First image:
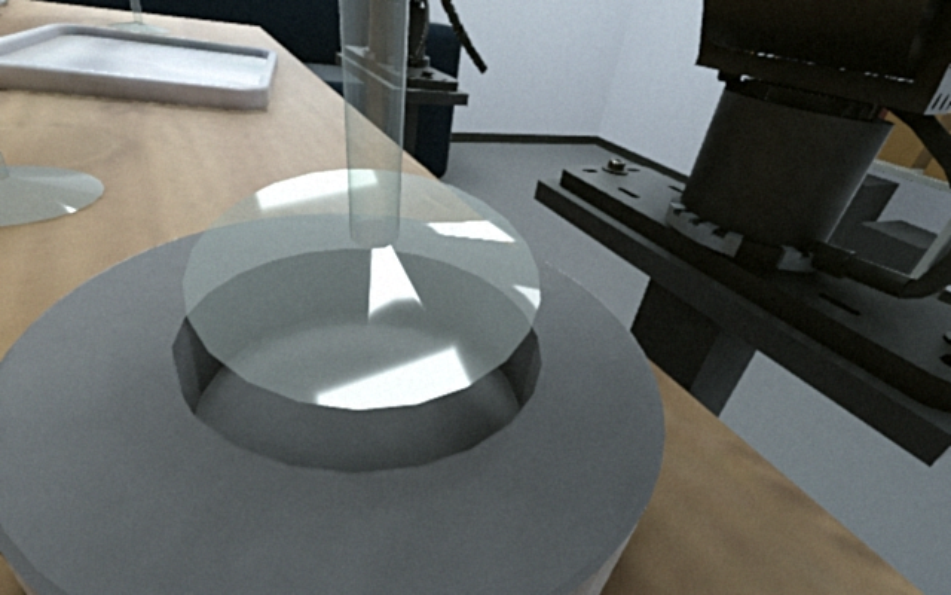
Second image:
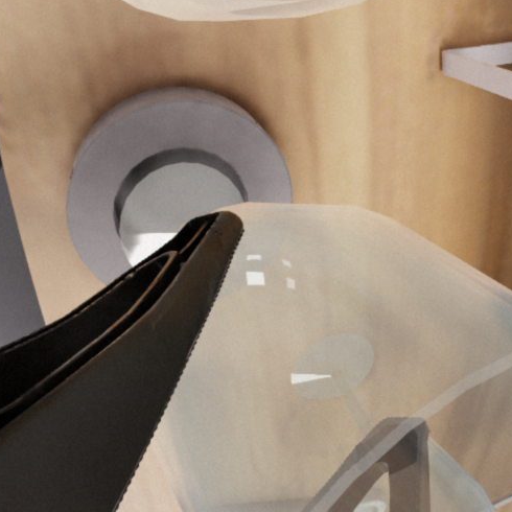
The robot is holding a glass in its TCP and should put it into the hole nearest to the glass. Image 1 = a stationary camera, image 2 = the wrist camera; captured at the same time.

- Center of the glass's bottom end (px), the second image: [185, 227]
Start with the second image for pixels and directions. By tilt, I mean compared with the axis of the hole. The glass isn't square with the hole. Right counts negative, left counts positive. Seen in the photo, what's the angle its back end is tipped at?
-7°
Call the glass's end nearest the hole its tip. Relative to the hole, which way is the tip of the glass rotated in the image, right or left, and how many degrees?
Left, 7 degrees
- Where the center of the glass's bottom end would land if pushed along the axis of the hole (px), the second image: [181, 214]
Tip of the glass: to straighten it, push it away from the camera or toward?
Toward
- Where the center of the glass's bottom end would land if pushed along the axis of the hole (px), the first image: [371, 324]
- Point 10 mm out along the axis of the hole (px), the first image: [374, 282]
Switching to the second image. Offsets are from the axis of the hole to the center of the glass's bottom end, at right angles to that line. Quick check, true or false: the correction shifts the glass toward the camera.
True
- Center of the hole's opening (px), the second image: [181, 212]
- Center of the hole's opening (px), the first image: [372, 327]
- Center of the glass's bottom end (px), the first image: [374, 260]
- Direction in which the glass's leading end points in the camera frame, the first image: [-0.15, 0.70, 0.70]
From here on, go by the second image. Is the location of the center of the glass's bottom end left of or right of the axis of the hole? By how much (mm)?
0.3 mm left
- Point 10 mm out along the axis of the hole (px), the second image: [184, 221]
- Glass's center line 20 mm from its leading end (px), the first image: [374, 159]
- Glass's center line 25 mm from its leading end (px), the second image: [196, 241]
